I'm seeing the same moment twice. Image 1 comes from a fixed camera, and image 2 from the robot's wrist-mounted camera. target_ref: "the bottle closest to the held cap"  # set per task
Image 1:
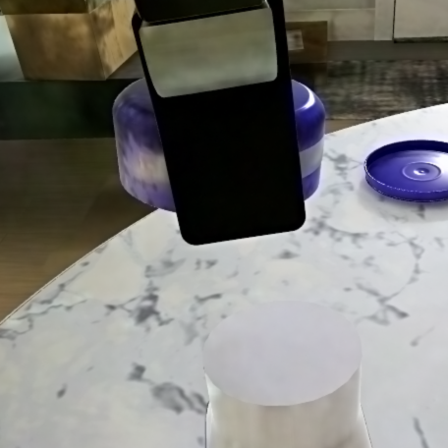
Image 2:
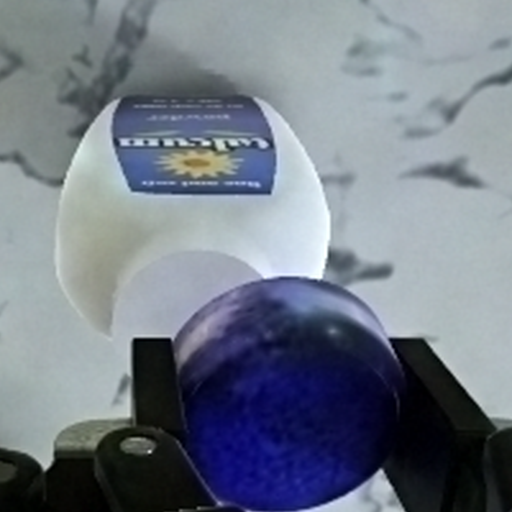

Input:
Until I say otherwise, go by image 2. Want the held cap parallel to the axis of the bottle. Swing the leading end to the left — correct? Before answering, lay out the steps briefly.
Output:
Leading end at [274, 375]
10 mm back along its center line: [283, 409]
If it were straight, that would be at [280, 403]
The difference has a component of 3.0 px to the right
At about 6.07 px/mm, that's 3.0 / 6.07 = 0.5 mm
Its rear end leans asin(0.5 / 10) = 3° that way, so its leading end points to the left
Final answer: no
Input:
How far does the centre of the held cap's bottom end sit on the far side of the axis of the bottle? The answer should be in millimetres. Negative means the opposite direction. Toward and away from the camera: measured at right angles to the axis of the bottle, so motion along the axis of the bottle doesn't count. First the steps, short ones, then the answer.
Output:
Image 2: leading end at [274, 375], bottle at [195, 329]
Image 1: leading end at [221, 176], bottle at [281, 347]
Let g be the gap along the axis, d the offset away from image 2's camera, and s the offset to the right in image 2
s ≈ 14.0 mm
In image 2 it looks 8.9 mm out along the axis: 0.42 g + 0.9 d - 0.07 s = 8.9
In image 1 it looks 35.5 mm out along the axis: 0.75 g + 0.14 d + 0.64 s = 35.5
Solving: g = 36.5 mm, d = -6.1 mm
Final answer: -6.1
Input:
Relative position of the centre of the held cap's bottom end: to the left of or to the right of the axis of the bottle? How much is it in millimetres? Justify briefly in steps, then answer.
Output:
Leading end at [274, 375], bottle at [195, 329]
Gap along the axis ≈ 36.4 mm
Pushed straight on, it lands at [257, 294]
Its miss has a component of 66.4 px to the right
Scale that way ≈ 4.76 px/mm
Offset = 66.4 / 4.76 = 13.9 mm
Final answer: 13.9 mm right
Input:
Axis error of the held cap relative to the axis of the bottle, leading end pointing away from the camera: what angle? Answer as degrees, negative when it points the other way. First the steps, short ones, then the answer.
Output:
If it were straight, the held cap would be seen about 28° from end-on
It's seen about 36° from end-on
Its rear end leans 36 - 28 = 8° further from the camera, so its leading end points nearer to the camera
Final answer: -8
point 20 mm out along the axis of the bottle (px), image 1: [275, 274]
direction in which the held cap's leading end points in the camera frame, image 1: [-0.05, 0.79, 0.62]
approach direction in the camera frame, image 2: [0.06, -0.50, 0.87]
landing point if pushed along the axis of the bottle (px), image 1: [241, 317]
